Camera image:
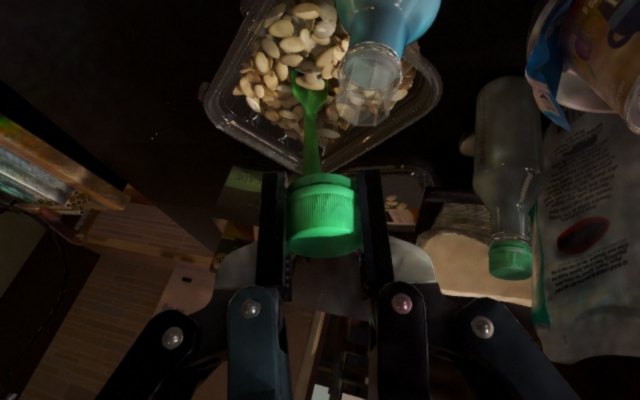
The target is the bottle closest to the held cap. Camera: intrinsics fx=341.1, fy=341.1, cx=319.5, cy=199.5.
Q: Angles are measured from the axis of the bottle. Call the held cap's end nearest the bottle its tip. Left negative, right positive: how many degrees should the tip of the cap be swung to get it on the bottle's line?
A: 15°
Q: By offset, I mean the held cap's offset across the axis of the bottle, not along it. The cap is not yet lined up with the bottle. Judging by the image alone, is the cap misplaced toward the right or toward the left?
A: Toward the left
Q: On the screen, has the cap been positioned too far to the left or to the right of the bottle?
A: It has been positioned too far to the left.
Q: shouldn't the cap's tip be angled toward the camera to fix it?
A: yes
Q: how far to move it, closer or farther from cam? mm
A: closer, 4.5 mm
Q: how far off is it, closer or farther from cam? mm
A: farther, 4.5 mm
